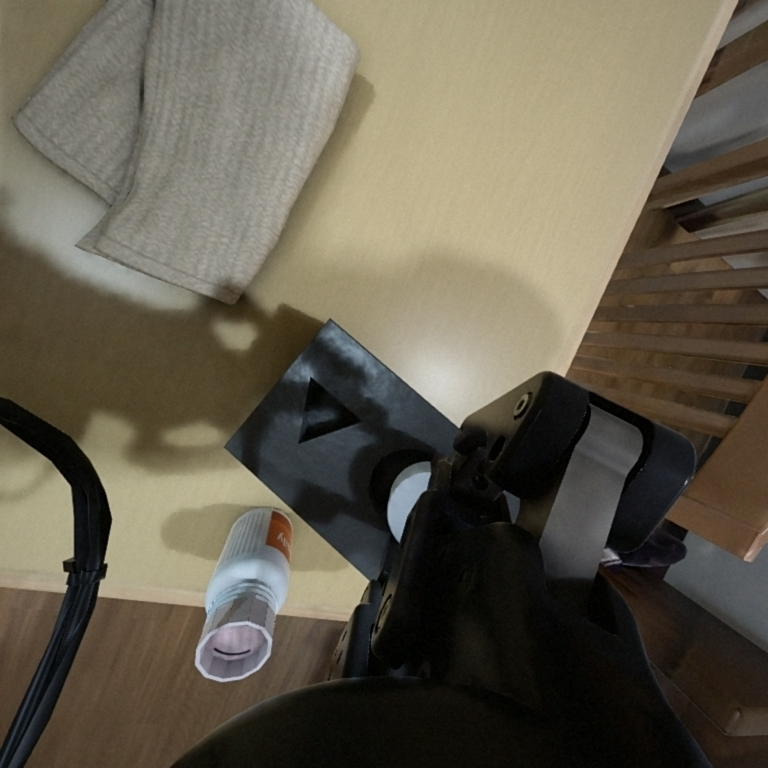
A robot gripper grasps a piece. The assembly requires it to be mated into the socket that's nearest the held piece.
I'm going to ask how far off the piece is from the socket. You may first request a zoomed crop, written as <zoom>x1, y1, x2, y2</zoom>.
<zoom>330, 420, 530, 620</zoom>
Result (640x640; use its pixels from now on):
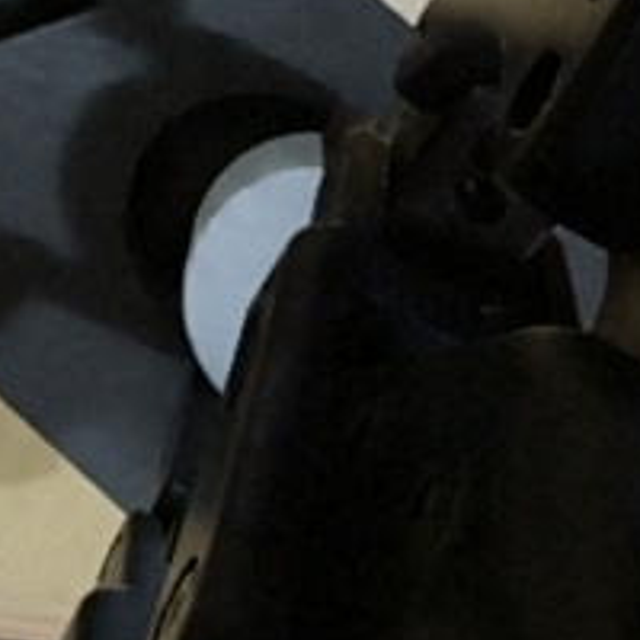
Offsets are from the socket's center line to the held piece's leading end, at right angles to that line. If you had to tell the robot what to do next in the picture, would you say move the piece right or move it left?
I'd say move it left.
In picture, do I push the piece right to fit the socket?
No
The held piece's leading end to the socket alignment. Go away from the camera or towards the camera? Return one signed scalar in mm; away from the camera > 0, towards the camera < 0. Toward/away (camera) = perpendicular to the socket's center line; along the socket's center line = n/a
-4
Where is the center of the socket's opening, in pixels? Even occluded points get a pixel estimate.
[253, 223]
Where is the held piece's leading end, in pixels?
[318, 259]
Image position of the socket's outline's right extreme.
[387, 213]
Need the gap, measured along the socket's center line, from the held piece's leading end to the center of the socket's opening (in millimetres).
7 mm
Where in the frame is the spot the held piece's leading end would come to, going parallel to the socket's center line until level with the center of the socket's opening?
[315, 243]
